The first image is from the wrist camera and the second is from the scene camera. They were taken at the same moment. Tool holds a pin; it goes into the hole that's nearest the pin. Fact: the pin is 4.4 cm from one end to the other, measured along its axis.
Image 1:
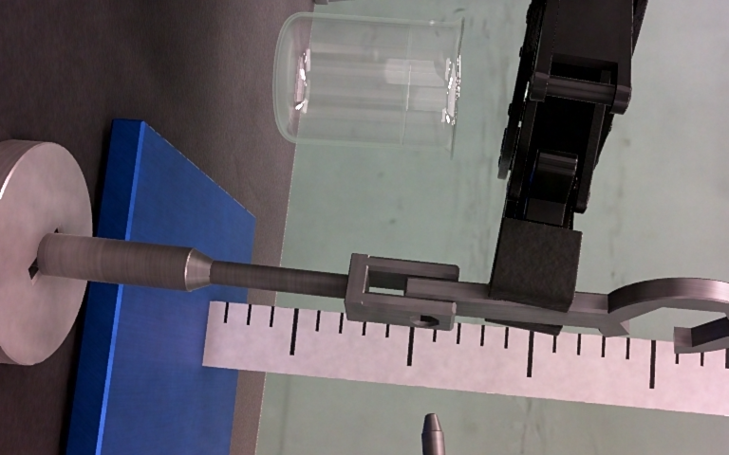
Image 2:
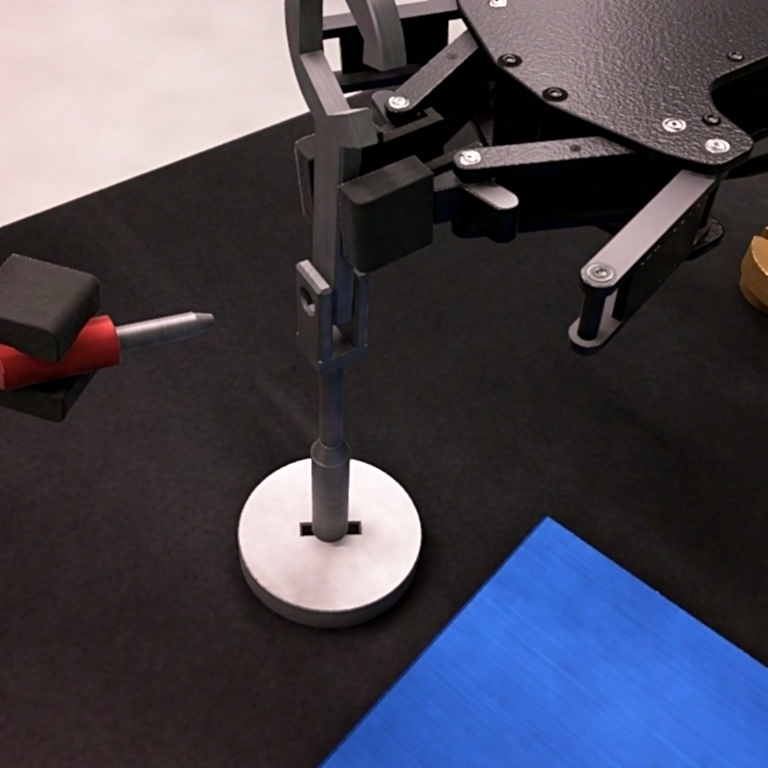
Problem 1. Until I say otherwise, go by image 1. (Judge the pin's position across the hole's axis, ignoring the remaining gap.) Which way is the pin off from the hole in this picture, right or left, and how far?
Right, 3.7 mm
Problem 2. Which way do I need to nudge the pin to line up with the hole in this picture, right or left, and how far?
Left, 3.7 mm
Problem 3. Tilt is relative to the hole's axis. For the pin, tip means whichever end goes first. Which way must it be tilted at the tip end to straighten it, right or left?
right
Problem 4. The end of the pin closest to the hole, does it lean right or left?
It leans left.
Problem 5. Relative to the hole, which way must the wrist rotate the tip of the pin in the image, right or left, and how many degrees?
Right, 10 degrees
